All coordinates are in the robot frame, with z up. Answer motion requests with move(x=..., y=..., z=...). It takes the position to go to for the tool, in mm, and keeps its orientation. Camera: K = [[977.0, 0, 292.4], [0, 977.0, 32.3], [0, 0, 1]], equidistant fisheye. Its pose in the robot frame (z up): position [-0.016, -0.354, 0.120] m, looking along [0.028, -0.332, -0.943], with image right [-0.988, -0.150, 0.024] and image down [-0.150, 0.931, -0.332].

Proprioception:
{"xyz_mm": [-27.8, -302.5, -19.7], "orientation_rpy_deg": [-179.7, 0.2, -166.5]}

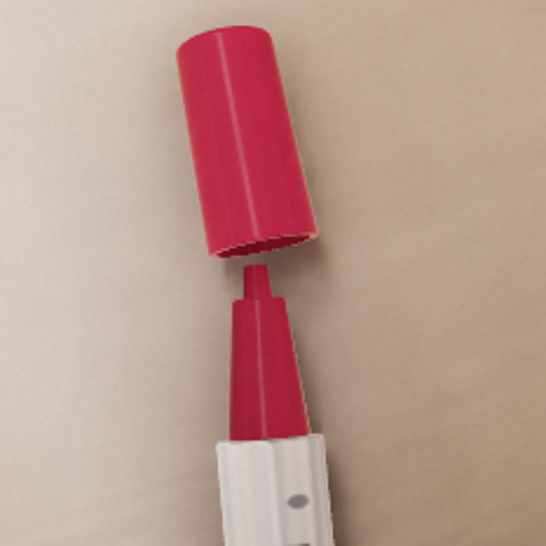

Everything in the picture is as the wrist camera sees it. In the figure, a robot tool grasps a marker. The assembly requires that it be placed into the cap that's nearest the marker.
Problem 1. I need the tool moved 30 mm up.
move(x=-27.8, y=-302.5, z=10.3)

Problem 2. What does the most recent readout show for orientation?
[-179.7, 0.2, -166.5]
